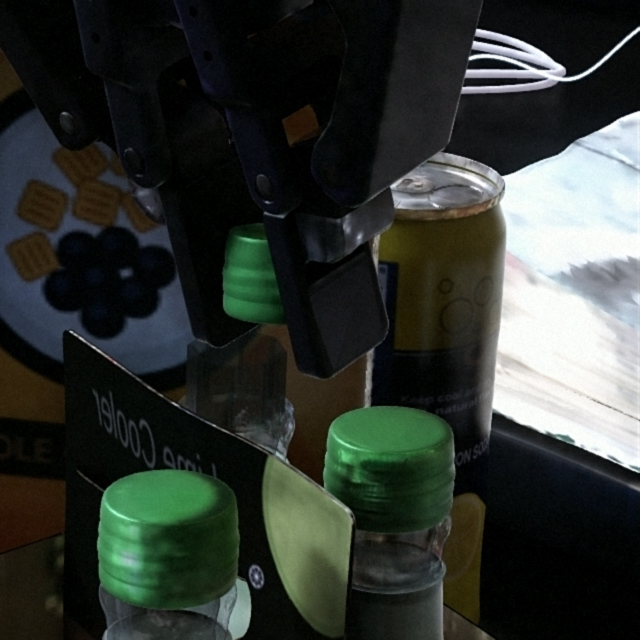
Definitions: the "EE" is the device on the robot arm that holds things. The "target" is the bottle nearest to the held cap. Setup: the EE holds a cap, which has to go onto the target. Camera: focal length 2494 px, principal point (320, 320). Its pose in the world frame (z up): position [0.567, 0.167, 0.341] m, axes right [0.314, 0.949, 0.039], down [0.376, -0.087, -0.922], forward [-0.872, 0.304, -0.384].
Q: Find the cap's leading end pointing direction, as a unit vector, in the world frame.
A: [0.18, -0.06, -0.98]
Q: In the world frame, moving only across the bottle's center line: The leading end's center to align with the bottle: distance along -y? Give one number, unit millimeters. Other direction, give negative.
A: 7.7
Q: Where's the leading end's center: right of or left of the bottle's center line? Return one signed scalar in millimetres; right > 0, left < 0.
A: 9.7
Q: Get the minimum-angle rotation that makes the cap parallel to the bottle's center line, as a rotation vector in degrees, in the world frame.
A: [4, 11, 0]
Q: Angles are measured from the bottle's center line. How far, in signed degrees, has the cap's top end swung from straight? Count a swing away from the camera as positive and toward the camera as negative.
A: +11°
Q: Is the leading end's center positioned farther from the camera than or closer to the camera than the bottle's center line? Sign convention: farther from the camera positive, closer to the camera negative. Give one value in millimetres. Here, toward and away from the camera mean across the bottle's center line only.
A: -4.9
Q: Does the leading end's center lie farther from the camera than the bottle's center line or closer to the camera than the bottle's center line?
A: Closer
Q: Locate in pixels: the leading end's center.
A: (284, 314)
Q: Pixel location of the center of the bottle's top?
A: (236, 348)
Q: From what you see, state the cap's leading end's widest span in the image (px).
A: 122 px
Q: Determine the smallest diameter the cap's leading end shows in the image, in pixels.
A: 24 px
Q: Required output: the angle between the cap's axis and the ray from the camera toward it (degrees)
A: 79°
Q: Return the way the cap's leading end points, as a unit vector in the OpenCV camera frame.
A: [-0.04, 0.98, 0.20]
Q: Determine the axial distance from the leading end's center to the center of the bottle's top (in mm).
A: 10.2 mm
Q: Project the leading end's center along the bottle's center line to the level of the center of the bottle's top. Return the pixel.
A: (282, 358)
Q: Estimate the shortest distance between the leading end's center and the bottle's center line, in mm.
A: 10.9 mm
